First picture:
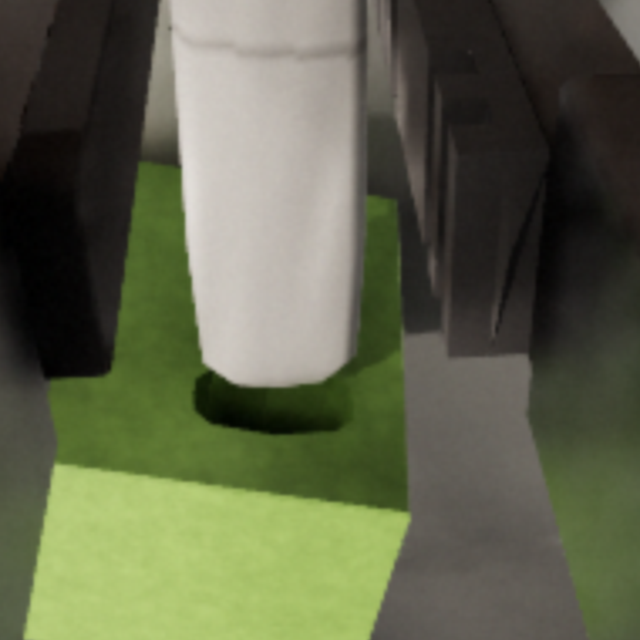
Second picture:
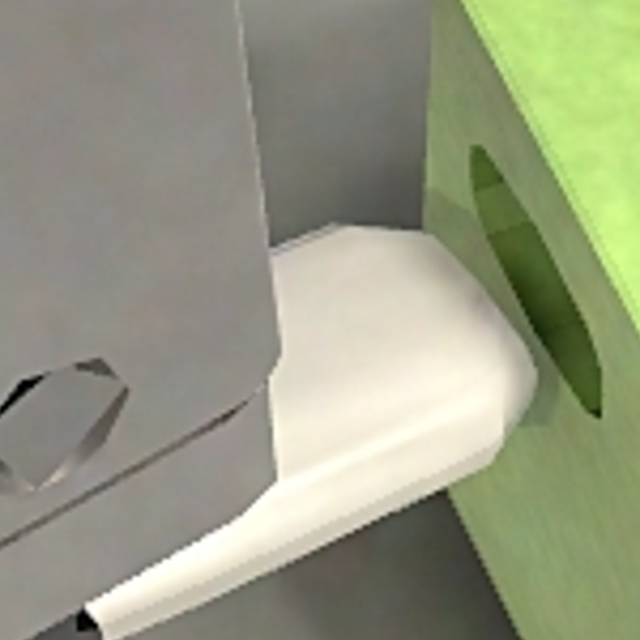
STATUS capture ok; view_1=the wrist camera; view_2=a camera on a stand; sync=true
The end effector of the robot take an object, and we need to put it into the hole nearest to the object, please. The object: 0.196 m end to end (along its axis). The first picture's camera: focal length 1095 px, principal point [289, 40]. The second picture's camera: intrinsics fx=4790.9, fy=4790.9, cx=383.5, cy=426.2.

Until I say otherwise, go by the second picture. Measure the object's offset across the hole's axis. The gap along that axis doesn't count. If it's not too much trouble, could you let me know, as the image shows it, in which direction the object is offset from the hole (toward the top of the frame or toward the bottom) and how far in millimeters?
Toward the bottom of the frame, 1 mm

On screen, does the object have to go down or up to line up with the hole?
Up

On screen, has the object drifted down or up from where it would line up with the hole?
Down

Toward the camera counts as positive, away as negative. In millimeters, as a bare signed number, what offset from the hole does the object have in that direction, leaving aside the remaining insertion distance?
-2

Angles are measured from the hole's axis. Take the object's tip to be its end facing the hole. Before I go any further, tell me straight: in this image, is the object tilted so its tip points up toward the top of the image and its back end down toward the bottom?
Yes

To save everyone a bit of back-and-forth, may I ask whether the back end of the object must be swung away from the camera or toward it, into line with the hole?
Away

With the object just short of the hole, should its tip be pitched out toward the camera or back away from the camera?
Out toward the camera

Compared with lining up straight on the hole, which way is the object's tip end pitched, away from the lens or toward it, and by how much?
Away from the lens, 9°
